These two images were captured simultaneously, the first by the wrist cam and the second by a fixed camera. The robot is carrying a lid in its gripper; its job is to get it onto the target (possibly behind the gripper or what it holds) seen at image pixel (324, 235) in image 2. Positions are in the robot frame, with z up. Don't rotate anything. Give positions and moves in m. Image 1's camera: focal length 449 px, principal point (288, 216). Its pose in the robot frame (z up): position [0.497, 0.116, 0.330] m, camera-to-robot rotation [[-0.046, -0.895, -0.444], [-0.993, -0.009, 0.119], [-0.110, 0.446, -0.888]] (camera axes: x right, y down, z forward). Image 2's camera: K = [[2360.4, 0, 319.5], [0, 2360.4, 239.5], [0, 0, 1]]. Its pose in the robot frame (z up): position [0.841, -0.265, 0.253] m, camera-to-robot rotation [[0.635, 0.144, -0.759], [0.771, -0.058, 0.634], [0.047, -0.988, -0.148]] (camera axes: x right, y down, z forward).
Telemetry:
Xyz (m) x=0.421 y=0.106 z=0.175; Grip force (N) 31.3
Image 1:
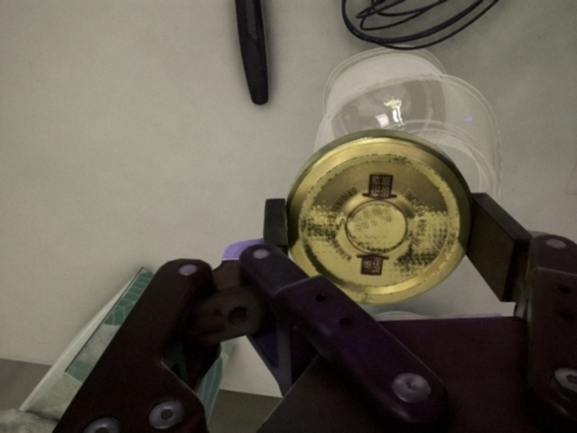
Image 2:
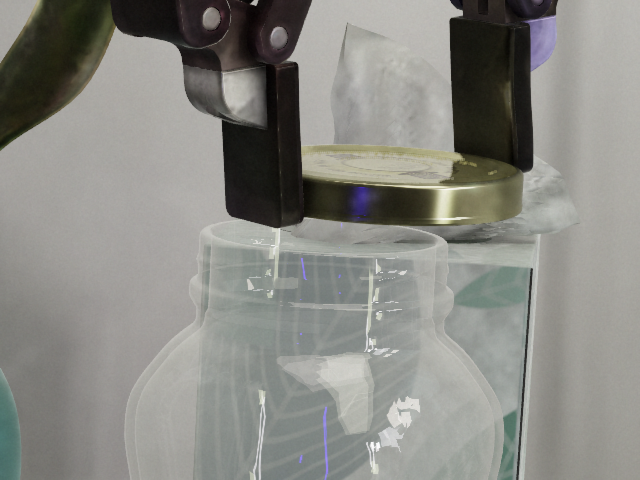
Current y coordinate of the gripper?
0.106 m

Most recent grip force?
31.3 N
